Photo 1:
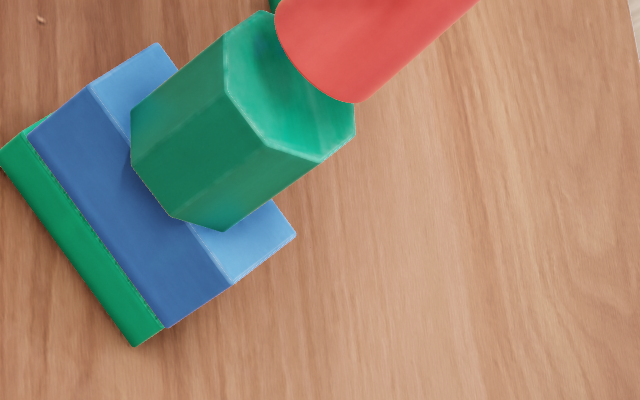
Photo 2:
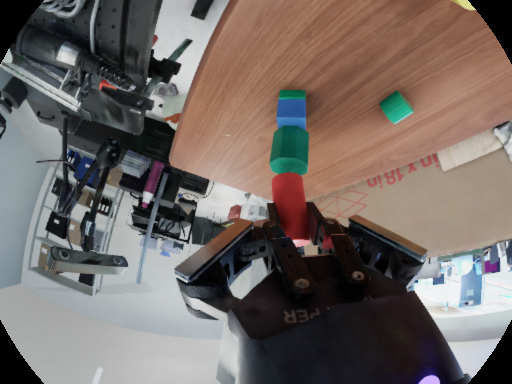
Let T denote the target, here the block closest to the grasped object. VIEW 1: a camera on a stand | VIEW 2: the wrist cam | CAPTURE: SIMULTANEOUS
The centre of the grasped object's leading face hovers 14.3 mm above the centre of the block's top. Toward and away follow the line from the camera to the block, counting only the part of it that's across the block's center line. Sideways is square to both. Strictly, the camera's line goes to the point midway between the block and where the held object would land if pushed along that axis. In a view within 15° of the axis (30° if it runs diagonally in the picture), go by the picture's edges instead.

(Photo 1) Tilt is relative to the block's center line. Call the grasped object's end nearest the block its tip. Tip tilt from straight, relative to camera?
10° toward the camera.
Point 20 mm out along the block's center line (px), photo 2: [287, 186]
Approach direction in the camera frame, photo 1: [-0.60, 0.43, 0.68]
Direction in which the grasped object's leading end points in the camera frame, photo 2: [0.00, -0.88, 0.47]
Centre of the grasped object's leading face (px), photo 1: [323, 50]
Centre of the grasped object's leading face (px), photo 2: [287, 180]
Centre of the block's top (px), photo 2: [288, 168]
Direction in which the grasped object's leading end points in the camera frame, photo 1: [-0.64, 0.55, 0.54]
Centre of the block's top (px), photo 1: [291, 84]
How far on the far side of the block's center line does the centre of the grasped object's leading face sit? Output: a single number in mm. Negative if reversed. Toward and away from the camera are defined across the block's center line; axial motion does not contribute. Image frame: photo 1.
-0.4
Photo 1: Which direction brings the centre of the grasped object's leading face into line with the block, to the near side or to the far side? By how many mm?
0.4 mm to the far side
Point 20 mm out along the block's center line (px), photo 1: [344, 43]
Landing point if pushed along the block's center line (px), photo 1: [286, 79]
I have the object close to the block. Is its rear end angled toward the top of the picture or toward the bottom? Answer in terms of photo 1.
Top
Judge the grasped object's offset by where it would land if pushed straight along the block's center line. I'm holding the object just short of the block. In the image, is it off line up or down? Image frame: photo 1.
up
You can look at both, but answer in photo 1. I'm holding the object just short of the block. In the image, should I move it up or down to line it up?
down
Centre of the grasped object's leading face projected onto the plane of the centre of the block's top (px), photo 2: [288, 167]
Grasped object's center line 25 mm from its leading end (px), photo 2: [289, 204]
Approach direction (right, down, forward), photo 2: [0.15, -0.92, 0.38]
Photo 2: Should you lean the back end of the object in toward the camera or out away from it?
away
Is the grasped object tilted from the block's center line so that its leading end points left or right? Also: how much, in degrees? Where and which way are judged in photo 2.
9° left
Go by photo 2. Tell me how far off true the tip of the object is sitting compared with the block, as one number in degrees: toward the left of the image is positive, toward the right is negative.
9°
